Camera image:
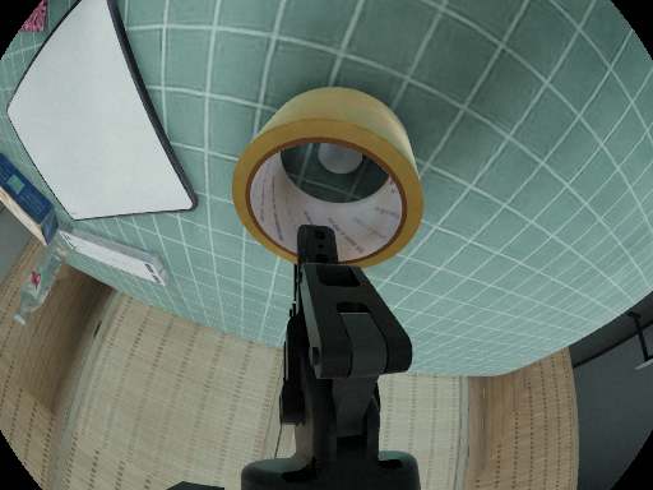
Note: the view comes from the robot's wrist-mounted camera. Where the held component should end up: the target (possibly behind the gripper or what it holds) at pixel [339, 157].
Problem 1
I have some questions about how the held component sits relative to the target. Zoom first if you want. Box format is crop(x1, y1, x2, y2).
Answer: crop(200, 30, 460, 290)
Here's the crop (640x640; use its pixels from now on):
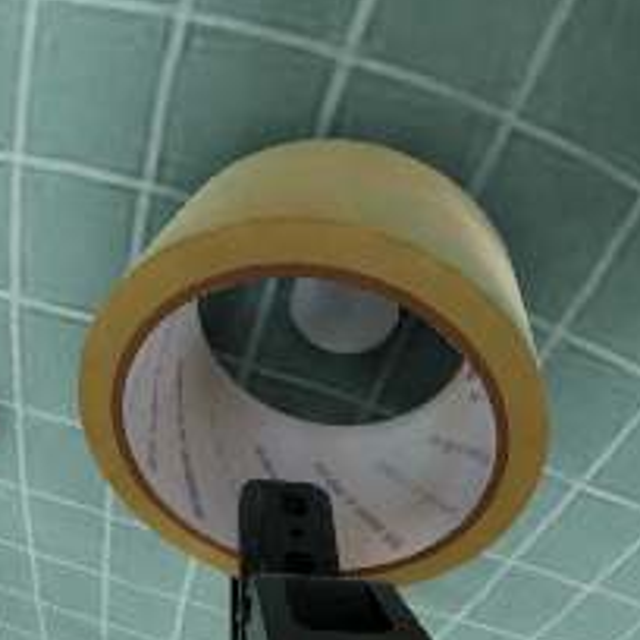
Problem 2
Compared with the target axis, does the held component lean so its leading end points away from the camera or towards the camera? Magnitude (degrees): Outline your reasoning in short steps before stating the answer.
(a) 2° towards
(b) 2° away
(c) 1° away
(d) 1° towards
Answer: If it were straight, the held component would be seen about 31° from end-on
It's seen about 30° from end-on
Its tail end leans 31 - 30 = 1° towards the camera, so its leading end points away from the camera
Final answer: c
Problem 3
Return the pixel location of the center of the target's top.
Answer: (342, 312)
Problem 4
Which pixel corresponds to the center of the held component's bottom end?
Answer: (334, 315)
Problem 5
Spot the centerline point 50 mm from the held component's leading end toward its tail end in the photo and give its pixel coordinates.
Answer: (306, 437)
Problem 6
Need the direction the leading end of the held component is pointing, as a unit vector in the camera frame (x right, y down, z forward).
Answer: [0.14, -0.74, 0.66]
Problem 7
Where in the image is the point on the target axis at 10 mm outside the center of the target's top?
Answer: (338, 332)
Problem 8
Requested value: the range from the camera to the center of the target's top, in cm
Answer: 16.9 cm
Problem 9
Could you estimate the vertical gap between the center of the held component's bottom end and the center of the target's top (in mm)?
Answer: 1.5 mm
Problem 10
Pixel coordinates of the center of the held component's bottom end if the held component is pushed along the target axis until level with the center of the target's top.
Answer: (334, 312)
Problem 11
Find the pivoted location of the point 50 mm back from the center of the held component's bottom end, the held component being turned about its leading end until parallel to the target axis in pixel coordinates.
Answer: (304, 442)
